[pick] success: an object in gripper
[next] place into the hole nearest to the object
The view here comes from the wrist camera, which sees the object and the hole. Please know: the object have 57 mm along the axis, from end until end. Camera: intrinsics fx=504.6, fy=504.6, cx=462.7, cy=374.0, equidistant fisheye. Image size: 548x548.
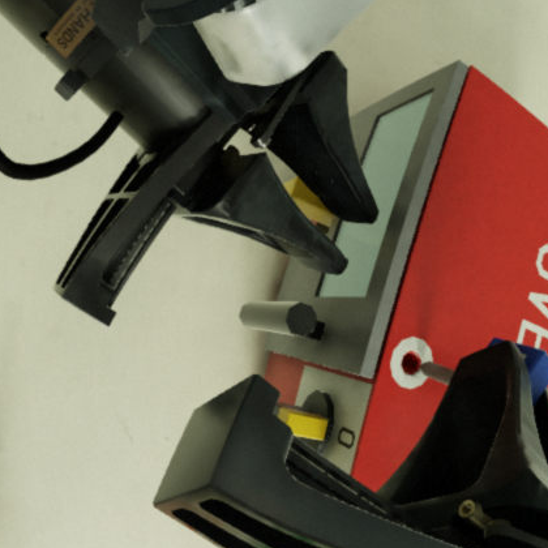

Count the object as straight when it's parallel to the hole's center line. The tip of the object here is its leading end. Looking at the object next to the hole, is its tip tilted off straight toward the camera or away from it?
Its tip is tilted off away from the camera.

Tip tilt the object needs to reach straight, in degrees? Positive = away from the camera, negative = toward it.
-3°

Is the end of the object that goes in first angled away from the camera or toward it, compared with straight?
away

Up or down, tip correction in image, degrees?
Down 6°

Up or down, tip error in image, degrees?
Up 6°

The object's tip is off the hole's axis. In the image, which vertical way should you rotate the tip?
Down

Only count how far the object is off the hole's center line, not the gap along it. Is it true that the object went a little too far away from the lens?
Yes
